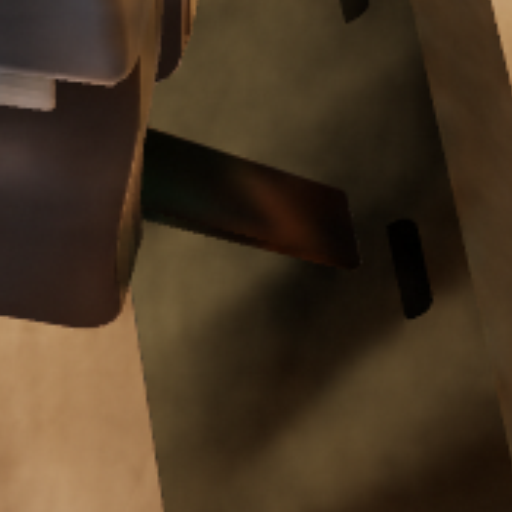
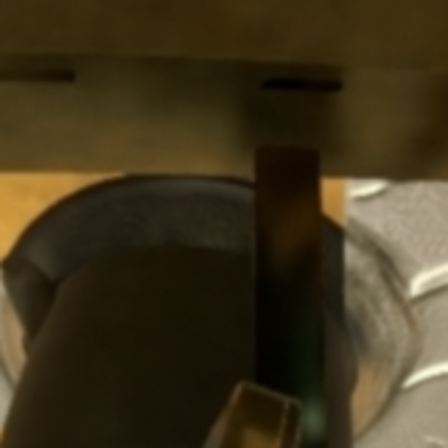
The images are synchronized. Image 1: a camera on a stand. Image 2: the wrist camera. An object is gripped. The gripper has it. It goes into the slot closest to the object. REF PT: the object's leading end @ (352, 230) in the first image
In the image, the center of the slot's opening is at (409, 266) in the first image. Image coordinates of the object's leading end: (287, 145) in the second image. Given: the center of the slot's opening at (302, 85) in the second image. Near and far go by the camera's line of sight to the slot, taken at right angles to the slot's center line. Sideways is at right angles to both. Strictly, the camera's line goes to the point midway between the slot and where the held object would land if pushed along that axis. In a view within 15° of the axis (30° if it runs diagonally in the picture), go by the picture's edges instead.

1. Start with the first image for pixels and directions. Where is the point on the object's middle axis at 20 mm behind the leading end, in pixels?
(191, 184)

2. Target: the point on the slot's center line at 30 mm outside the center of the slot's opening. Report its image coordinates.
(202, 186)

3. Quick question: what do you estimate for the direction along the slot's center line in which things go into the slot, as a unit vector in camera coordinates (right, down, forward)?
[0.65, 0.11, 0.75]

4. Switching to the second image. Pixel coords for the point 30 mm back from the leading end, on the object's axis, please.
(295, 397)

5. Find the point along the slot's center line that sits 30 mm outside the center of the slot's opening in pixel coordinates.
(317, 327)

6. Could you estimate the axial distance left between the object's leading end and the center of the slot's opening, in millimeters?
7.8 mm

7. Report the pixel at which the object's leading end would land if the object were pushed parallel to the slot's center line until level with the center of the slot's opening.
(284, 86)

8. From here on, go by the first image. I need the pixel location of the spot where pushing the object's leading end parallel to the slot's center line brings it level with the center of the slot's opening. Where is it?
(399, 249)

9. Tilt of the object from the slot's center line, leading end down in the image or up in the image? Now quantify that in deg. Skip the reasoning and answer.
up, 4°

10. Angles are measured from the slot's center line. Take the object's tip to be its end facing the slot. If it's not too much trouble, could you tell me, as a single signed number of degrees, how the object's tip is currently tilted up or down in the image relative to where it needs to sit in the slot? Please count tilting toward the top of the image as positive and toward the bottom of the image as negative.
+4°

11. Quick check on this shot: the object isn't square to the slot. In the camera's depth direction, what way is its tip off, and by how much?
Toward the camera, 5°

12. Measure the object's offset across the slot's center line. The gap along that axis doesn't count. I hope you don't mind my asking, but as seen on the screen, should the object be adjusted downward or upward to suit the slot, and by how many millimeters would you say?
Downward, 1.2 mm

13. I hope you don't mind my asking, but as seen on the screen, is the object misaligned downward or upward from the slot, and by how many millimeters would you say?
Upward, 1.2 mm

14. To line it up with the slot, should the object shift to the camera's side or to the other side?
the camera's side

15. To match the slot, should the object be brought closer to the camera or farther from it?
Closer

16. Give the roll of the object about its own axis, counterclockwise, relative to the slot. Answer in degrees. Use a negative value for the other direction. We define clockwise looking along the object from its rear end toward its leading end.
1
